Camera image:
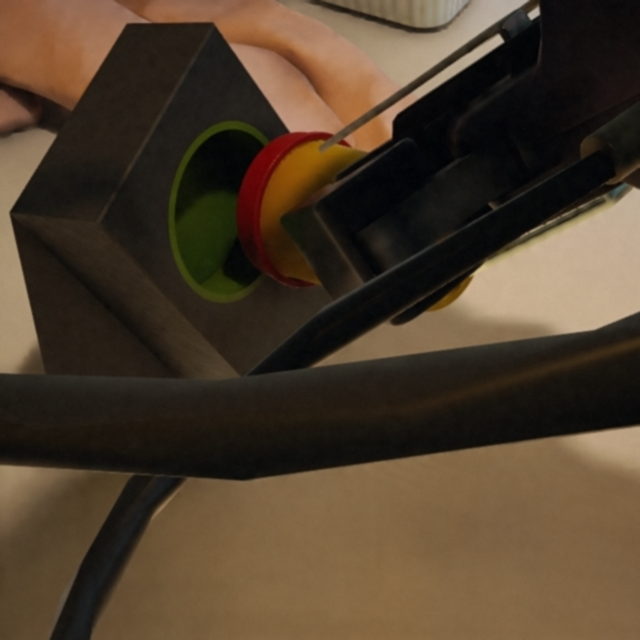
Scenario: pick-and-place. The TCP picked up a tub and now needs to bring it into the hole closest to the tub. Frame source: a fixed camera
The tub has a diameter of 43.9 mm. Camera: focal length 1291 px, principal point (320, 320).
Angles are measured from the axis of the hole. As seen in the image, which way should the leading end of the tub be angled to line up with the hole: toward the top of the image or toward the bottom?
bottom
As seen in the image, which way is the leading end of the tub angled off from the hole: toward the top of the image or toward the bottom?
top
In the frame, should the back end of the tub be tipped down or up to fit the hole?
up
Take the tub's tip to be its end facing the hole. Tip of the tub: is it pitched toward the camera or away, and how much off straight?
Away, 8°
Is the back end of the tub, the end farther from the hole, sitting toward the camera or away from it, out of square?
Toward the camera
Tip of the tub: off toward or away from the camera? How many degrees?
Away, 8°
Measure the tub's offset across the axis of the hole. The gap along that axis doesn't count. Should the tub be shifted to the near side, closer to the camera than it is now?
Yes
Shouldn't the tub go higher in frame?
No
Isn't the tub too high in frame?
Yes
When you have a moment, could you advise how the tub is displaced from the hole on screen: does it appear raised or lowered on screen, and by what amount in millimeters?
Raised, 3.7 mm
